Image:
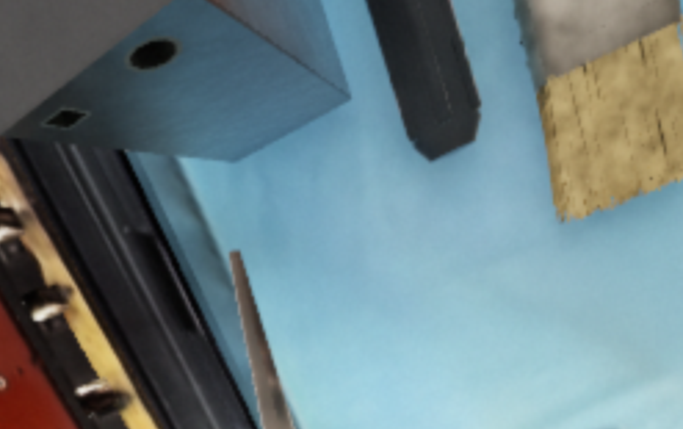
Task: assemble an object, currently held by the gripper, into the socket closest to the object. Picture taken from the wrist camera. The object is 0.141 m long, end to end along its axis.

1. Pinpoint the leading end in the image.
[234, 251]

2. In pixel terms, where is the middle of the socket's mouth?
[153, 55]

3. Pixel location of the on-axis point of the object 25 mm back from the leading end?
[271, 401]

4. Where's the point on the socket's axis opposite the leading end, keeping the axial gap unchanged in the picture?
[235, 250]

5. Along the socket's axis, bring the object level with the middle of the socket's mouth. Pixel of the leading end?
[153, 61]

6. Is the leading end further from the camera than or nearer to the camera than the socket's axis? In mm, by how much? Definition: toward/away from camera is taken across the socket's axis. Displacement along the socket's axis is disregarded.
Further, 1.8 mm

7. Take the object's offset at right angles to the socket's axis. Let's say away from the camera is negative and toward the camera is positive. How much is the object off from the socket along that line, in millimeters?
-1.8 mm

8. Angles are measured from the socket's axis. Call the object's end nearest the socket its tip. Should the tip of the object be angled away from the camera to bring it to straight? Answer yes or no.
no

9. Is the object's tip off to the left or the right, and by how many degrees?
The right, 9°

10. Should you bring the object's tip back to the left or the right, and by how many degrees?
The left, 9°

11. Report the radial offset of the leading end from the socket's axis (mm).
1.8 mm
